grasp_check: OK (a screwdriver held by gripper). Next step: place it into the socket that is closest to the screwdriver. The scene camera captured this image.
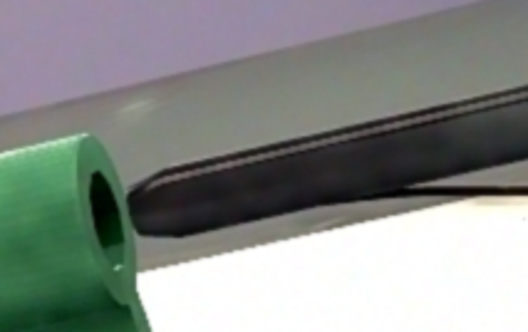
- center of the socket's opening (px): (107,220)
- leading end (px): (135,210)
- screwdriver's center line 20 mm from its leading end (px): (303,172)
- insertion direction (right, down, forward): [-0.93, 0.22, 0.28]
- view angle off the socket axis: 74°
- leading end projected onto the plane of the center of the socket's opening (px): (98,219)
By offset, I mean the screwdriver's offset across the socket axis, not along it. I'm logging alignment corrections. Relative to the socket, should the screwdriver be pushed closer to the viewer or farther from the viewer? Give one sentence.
It should be pushed farther from the viewer.
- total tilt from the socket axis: 0°
